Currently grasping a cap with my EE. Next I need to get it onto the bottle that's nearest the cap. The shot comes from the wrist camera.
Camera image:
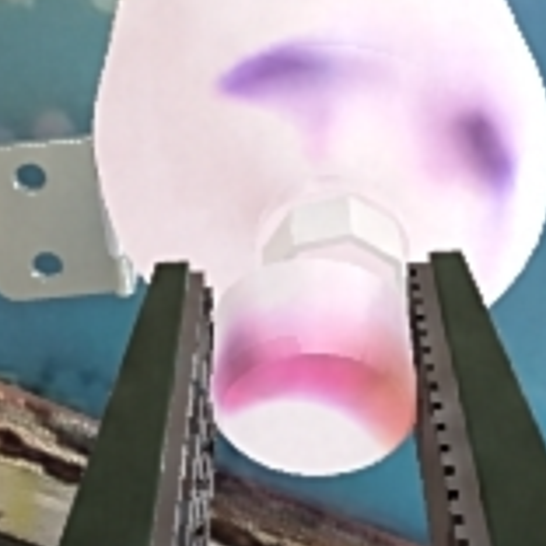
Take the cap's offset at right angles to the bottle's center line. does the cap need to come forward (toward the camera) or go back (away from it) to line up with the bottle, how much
back, 3.2 mm
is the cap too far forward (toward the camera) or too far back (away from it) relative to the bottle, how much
too far forward, 3.2 mm
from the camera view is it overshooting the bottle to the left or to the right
to the left
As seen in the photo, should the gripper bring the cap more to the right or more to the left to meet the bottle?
It should bring it more to the right.
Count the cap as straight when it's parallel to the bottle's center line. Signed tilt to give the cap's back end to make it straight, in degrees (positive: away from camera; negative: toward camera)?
-14°
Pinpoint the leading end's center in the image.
(311, 328)
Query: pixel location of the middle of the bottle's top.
(337, 300)
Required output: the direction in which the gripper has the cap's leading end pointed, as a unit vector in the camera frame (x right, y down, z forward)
[0.00, -0.59, 0.80]
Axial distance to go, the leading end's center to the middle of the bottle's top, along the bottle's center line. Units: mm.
12.3 mm
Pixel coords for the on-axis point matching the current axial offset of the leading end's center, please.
(340, 346)
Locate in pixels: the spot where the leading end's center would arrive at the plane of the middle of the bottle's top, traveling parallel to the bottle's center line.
(309, 283)
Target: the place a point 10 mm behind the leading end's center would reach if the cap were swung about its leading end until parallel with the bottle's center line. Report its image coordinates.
(312, 369)
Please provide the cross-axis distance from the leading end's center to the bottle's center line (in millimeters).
5.1
